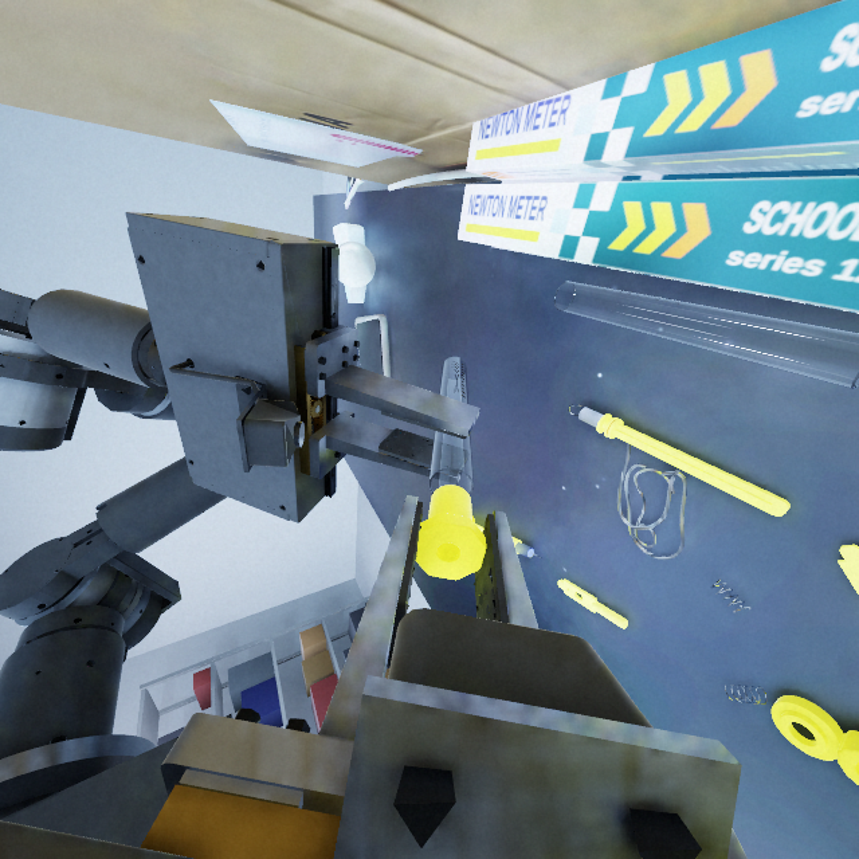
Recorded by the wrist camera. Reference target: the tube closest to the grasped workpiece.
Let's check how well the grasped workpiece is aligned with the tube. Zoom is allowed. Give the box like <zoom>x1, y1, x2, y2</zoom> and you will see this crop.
<zoom>360, 450, 510, 600</zoom>
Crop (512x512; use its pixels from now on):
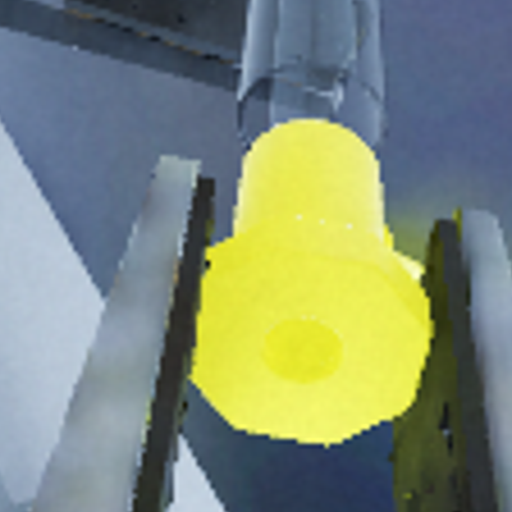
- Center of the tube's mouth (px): x=311, y=125
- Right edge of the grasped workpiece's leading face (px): x=379, y=179
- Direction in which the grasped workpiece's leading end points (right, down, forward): [0.08, -0.40, 0.91]
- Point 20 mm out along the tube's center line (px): x=308, y=242
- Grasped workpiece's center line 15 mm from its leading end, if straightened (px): x=308, y=271
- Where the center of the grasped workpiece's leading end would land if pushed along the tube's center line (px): x=312, y=125
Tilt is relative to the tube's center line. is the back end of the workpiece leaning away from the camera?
no
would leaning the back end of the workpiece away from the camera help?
yes
